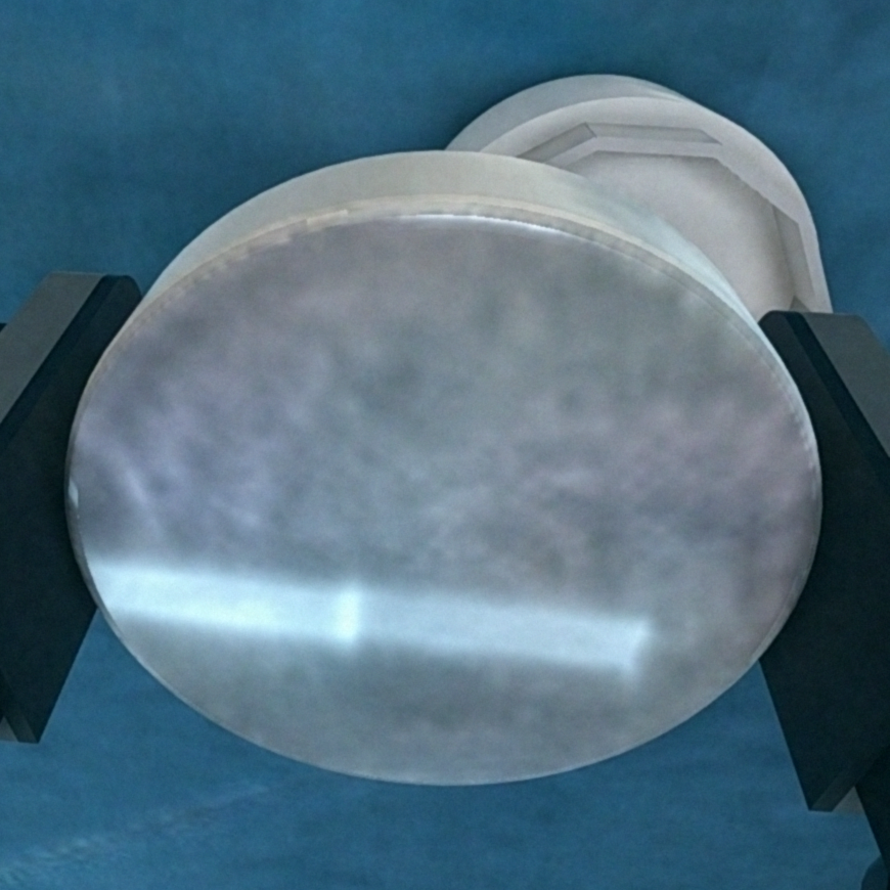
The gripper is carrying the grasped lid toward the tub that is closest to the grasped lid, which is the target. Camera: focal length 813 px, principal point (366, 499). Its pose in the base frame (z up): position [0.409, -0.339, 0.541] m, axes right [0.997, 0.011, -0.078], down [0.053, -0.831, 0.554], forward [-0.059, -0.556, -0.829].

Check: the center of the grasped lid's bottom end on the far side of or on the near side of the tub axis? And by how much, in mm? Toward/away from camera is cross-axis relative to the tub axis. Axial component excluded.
8.0 mm to the near side

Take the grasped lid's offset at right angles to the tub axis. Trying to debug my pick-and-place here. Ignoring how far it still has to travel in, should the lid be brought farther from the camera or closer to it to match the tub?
Farther

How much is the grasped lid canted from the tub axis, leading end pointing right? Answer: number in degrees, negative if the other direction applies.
1

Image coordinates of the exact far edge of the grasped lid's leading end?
(493, 689)

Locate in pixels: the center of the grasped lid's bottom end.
(429, 483)

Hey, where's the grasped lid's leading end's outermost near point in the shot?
(330, 160)

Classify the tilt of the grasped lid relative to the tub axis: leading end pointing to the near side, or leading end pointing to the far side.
near side

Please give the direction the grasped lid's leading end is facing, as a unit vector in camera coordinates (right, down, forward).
[0.08, -0.61, 0.79]

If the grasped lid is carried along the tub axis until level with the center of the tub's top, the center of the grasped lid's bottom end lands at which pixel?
(433, 336)

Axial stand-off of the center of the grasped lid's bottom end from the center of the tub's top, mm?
34.5 mm

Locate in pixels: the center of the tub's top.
(609, 355)

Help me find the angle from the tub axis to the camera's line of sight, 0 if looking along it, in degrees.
26

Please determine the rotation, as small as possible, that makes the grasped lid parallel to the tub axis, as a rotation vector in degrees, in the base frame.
[-4, 0, 0]

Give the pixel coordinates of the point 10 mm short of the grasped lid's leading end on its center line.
(427, 556)

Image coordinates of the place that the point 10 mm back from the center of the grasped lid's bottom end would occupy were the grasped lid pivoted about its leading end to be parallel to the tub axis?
(428, 549)

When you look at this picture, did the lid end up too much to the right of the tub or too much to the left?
left

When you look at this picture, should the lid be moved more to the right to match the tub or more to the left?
right

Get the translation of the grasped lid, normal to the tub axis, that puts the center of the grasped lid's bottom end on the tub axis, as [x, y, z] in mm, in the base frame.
[22.3, -1.6, 0.0]

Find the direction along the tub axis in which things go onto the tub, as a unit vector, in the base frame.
[0.00, 0.00, -1.00]
